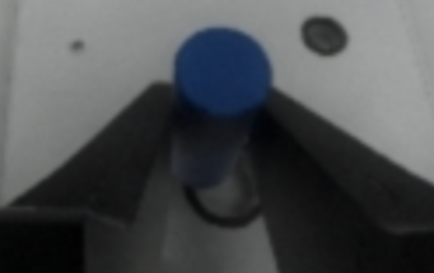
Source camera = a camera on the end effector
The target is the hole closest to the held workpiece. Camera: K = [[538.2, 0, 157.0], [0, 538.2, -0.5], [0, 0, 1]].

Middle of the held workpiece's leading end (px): (201, 155)
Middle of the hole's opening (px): (227, 180)
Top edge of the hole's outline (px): (225, 144)
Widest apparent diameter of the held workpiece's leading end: 68 px
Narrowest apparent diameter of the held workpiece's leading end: 65 px
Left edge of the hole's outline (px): (191, 180)
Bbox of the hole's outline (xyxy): [192, 145, 262, 217]
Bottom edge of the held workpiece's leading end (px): (202, 189)
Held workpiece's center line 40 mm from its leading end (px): (216, 91)
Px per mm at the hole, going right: 4.1
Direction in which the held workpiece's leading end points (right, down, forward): [0.00, 0.53, 0.85]
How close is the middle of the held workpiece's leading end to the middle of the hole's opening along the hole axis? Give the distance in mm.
Unclear from nearly end-on: probably 0 to 7 mm. A look from the side would help.
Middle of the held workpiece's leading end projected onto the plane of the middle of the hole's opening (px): (200, 158)
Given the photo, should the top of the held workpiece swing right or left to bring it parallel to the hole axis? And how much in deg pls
0°
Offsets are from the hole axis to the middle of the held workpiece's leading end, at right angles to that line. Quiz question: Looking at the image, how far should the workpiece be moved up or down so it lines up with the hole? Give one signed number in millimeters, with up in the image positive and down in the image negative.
-5.1 mm
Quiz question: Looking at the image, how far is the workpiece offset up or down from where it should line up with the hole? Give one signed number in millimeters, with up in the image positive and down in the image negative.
+5.1 mm
